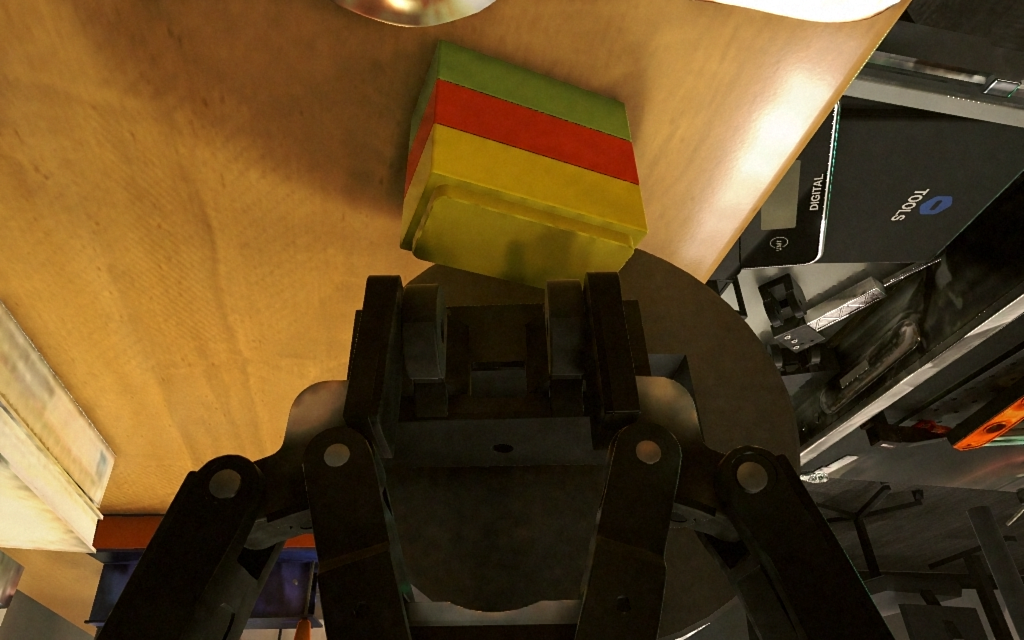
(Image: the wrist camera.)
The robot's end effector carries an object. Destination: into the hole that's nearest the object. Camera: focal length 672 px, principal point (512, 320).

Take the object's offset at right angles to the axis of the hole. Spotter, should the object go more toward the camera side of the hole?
No
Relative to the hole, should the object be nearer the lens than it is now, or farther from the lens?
Farther
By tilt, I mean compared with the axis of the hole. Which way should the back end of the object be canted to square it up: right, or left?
It should be canted right.
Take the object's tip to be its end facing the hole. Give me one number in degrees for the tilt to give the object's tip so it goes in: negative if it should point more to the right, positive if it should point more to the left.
+6°
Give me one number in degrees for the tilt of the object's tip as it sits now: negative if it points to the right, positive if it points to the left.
-6°
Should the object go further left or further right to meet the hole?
right
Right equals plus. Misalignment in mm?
-20 mm
